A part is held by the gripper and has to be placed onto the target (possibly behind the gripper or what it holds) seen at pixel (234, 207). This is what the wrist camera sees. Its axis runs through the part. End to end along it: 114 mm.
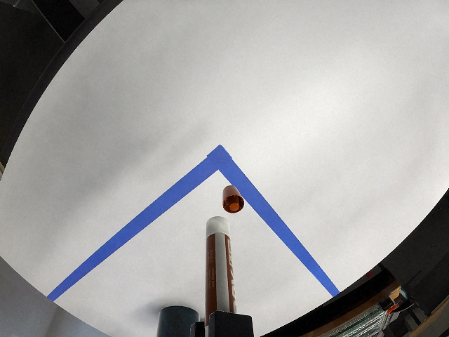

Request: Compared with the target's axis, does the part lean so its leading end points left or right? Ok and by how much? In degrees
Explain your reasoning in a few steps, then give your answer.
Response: Leading end at (217, 224)
50 mm back along its center line: (219, 280)
If it were straight, that would be at (224, 273)
The difference has a component of 6.9 px left
At about 1.68 px/mm, that's 6.9 / 1.68 = 4.1 mm
Its back end leans asin(4.1 / 50) = 5° that way, so its leading end points right
Final answer: Right, 5°

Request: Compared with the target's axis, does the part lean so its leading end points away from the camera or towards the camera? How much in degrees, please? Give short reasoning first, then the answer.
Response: Leading end at (217, 224)
50 mm back along its center line: (219, 280)
If it were straight, that would be at (224, 273)
The difference has a component of 6.9 px away from the camera
At about 1.04 px/mm, that's 6.9 / 1.04 = 6.6 mm
Its back end leans asin(6.6 / 50) = 8° that way, so its leading end points towards the camera
Final answer: Towards, 8°

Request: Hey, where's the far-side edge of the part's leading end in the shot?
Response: (219, 232)

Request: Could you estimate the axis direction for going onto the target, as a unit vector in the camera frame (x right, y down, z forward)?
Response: [-0.10, -0.36, 0.93]

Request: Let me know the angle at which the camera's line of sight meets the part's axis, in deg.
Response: 45°

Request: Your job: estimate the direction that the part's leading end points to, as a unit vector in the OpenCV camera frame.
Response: [-0.04, -0.50, 0.87]

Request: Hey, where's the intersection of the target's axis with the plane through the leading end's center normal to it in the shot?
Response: (238, 220)

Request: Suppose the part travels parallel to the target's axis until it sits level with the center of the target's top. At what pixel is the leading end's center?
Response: (215, 210)
